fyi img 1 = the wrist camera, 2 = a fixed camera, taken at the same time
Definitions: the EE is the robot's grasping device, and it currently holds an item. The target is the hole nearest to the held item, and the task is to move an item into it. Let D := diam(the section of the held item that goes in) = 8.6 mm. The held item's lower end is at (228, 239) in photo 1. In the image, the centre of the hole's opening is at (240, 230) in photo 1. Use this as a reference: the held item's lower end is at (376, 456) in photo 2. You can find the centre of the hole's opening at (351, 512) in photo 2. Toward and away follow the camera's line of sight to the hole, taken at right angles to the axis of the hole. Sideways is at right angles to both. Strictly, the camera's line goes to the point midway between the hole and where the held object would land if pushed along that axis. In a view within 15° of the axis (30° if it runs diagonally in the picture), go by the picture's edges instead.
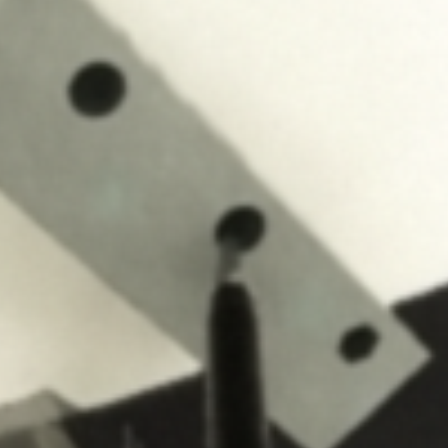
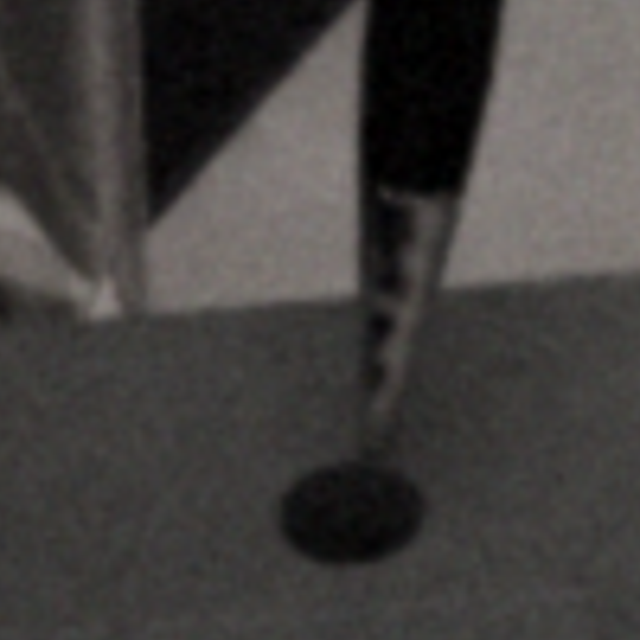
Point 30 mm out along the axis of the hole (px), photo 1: (305, 312)
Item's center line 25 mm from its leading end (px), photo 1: (232, 316)
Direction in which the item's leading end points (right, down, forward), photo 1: [-0.05, -0.40, 0.91]
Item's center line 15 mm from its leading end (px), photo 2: (403, 250)
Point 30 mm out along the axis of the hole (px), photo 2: (318, 149)
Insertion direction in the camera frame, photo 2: [0.09, 0.80, 0.59]
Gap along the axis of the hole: 2.6 mm
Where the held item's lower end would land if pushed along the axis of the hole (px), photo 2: (378, 485)
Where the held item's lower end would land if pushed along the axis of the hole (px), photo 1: (223, 232)

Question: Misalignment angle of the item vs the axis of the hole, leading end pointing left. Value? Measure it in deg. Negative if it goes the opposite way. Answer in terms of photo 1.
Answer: -17

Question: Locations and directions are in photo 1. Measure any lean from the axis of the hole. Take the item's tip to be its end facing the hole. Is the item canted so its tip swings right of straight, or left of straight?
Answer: Right

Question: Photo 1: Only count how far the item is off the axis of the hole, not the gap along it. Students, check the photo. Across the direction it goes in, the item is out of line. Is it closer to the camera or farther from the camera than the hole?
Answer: Closer

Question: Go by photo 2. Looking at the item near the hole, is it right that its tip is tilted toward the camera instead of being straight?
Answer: Yes

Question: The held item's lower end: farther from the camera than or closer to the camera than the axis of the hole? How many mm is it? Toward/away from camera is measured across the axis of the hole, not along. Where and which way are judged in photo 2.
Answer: 2.5 mm farther
